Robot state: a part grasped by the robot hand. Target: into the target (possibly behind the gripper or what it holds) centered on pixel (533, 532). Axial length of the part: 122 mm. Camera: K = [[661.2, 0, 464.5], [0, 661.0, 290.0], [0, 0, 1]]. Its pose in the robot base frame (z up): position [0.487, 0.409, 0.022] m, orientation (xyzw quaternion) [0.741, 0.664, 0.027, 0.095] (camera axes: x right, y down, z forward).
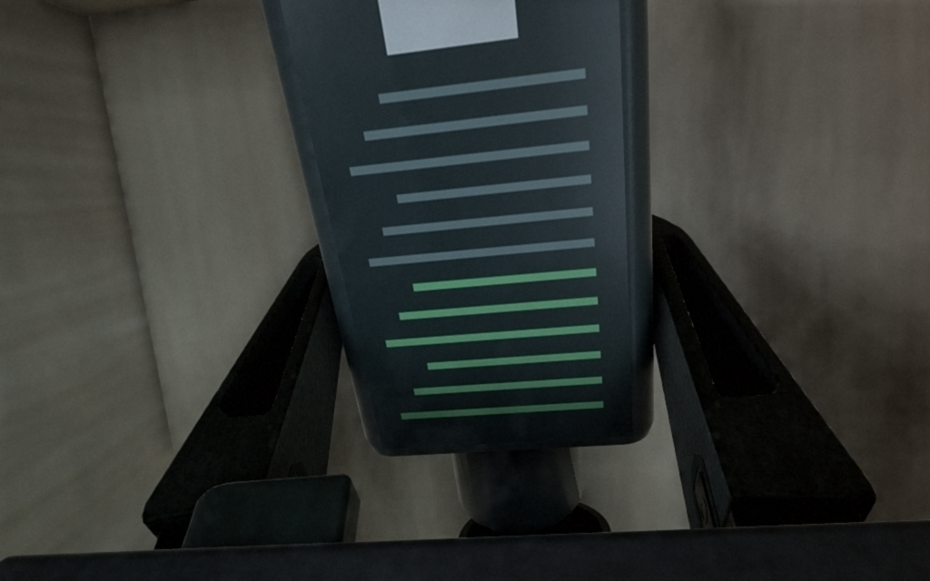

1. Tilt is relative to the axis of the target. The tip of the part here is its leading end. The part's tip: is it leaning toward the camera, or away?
away
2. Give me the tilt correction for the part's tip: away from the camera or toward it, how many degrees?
Toward the camera, 15°
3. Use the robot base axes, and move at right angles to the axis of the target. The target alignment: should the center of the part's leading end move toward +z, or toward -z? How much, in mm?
+z, 8.5 mm
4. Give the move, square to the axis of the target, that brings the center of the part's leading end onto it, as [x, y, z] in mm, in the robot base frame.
[0.0, 2.4, 8.5]
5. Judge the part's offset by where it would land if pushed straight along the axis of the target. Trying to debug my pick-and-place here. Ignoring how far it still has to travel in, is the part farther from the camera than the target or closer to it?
Farther
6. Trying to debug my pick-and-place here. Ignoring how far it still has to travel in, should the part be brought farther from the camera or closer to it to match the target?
Closer
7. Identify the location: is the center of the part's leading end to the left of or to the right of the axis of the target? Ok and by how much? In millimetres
Left, 1.9 mm
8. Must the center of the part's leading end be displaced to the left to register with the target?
No
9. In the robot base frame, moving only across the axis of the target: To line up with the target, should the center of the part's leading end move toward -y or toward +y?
+y
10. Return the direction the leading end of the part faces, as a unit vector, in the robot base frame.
[0.97, 0.00, -0.26]
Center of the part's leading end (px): (520, 486)
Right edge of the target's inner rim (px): (602, 526)
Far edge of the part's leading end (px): (515, 446)
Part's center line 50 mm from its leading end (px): (497, 304)
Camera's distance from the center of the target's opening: 16.6 cm
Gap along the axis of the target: 7.7 mm
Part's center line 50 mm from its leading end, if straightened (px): (498, 286)
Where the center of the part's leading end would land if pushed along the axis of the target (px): (523, 514)
